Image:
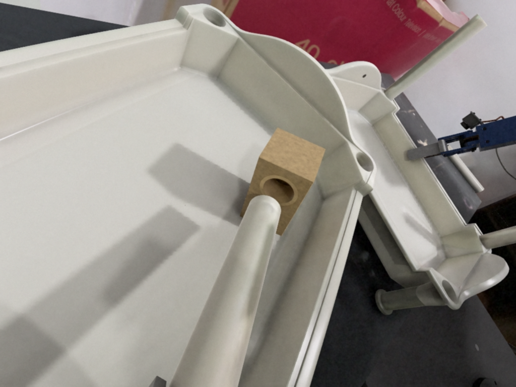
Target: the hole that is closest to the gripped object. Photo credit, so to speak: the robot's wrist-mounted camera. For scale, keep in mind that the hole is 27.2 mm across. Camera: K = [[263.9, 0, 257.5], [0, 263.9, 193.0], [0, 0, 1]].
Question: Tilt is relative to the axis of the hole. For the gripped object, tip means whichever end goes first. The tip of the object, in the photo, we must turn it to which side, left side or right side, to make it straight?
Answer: right

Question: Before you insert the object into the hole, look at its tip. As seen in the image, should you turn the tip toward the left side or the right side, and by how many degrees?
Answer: The right side, 4.6 degrees

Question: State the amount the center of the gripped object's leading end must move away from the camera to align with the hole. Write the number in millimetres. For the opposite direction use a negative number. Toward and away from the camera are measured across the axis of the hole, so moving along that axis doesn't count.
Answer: -5.7

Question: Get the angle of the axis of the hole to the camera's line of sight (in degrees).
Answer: 46.1 degrees

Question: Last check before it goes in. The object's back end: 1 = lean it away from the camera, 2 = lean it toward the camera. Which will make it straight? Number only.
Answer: 1

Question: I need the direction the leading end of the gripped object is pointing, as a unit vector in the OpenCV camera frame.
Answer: [0.21, -0.51, 0.83]

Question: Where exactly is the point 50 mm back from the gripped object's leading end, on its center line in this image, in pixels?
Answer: (250, 252)

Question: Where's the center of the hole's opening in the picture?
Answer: (278, 191)

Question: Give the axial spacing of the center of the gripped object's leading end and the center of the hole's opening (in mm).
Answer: 18.9 mm

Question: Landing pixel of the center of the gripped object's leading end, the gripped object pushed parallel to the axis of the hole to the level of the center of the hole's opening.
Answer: (272, 193)

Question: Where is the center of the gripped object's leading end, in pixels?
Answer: (264, 208)

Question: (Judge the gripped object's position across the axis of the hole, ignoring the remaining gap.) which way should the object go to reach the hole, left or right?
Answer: right

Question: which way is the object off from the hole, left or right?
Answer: left

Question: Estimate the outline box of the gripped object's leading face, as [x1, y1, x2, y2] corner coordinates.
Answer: [249, 194, 281, 221]

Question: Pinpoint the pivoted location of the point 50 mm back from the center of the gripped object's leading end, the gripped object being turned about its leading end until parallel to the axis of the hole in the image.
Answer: (239, 259)

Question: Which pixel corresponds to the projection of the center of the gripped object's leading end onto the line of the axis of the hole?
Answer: (270, 206)

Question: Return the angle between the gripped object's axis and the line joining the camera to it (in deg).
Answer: 36.5 degrees
